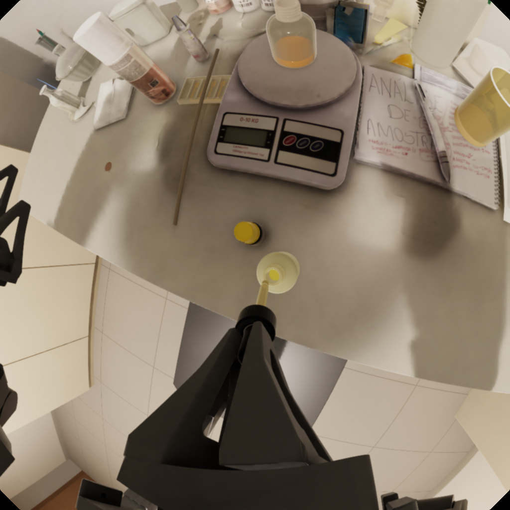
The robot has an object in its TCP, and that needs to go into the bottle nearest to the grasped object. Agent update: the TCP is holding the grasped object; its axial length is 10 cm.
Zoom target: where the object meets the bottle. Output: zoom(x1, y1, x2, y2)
zoom(200, 230, 300, 330)
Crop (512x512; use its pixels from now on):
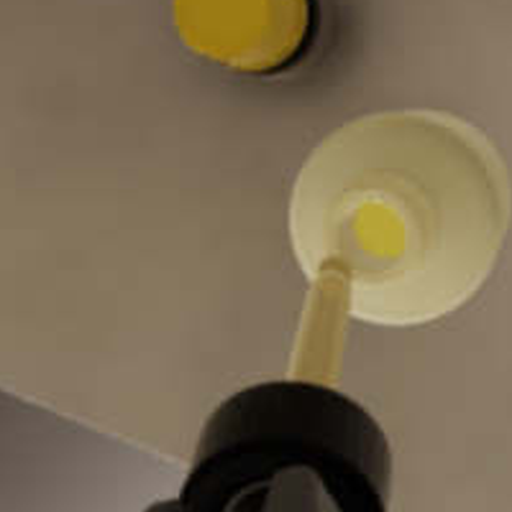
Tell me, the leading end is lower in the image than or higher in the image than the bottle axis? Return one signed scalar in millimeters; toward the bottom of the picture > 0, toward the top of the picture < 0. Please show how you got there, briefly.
Leading end at (335, 266), bottle at (371, 236)
Gap along the axis ≈ 2.7 mm
Pushed straight in, it lands at (338, 264)
Its miss has a component of 28.9 px toward the bottom of the picture
Scale that way ≈ 6.01 px/mm
Offset = 28.9 / 6.01 = 4.8 mm
Answer: 4.8
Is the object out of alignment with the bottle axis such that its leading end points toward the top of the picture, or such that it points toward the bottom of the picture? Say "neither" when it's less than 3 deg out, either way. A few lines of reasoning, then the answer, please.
Leading end at (335, 266)
50 mm back along its center line: (304, 418)
If it were straight, that would be at (259, 321)
The difference has a component of 98.3 px toward the bottom of the picture
At about 7.77 px/mm, that's 98.3 / 7.77 = 12.7 mm
Its back end leans asin(12.7 / 50) = 15° that way, so its leading end points toward the top of the picture
Answer: up
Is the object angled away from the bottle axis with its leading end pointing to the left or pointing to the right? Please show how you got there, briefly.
Leading end at (335, 266)
50 mm back along its center line: (304, 418)
If it were straight, that would be at (259, 321)
The difference has a component of 41.4 px to the right
At about 7.86 px/mm, that's 41.4 / 7.86 = 5.3 mm
Its back end leans asin(5.3 / 50) = 6° that way, so its leading end points to the left
Answer: left
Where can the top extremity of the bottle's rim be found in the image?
(371, 202)
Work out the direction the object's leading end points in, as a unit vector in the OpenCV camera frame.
[0.12, -0.28, 0.95]
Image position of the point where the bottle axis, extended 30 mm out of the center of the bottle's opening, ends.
(336, 260)
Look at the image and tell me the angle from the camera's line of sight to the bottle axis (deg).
11 deg
